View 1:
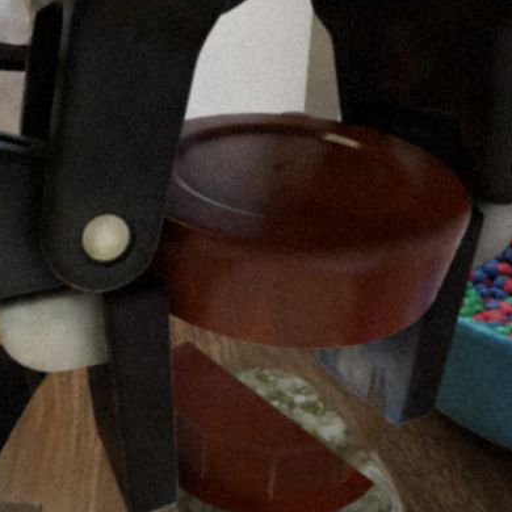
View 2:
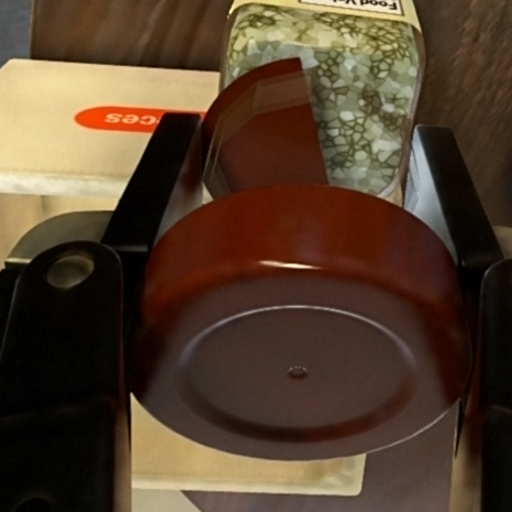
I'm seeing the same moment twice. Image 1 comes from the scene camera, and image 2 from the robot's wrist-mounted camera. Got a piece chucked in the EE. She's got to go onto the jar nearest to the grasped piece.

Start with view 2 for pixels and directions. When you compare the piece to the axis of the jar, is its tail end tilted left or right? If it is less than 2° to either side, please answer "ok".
ok

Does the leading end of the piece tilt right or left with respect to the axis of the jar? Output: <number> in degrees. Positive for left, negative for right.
1

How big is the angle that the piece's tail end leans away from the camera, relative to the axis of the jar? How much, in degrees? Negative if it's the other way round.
7

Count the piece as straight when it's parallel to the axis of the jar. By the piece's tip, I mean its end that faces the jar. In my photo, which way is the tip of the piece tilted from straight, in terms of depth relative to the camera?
Toward the camera

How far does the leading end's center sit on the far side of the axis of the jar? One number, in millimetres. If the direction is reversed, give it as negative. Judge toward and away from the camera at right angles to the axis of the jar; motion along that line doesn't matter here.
-0.3
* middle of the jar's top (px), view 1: (260, 361)
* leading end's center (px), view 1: (267, 241)
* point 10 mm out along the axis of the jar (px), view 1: (264, 312)
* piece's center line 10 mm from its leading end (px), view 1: (279, 178)
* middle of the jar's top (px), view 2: (310, 191)
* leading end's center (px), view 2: (301, 293)
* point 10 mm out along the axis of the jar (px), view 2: (308, 232)
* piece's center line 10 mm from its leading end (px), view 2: (298, 363)
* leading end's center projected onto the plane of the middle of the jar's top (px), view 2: (308, 189)
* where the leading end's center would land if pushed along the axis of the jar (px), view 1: (257, 361)

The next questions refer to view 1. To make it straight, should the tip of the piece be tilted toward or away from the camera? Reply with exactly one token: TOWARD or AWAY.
TOWARD

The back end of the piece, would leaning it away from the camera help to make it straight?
Yes
